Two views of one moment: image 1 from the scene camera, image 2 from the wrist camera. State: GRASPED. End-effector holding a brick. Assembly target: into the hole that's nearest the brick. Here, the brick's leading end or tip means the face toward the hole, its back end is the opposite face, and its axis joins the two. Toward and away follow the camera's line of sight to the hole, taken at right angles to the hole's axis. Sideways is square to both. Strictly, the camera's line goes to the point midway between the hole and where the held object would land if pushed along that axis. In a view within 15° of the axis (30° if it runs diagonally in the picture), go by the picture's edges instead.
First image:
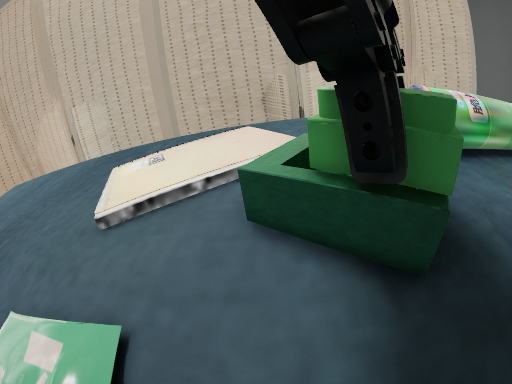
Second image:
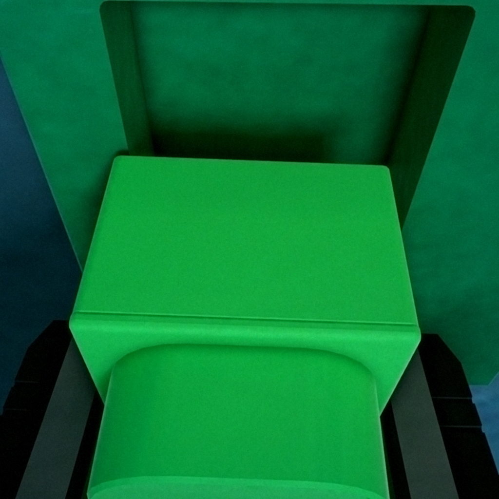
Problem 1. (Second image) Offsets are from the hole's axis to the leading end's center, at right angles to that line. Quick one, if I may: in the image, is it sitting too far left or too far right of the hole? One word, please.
left
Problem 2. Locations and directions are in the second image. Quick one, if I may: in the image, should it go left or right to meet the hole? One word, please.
right
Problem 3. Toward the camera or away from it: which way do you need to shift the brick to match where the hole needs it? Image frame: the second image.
Toward
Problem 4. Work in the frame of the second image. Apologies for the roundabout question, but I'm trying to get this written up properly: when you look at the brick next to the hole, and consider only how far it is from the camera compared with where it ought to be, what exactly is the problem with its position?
It's too far from the camera
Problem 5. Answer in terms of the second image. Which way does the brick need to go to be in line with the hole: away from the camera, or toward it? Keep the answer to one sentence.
It needs to go toward the camera.
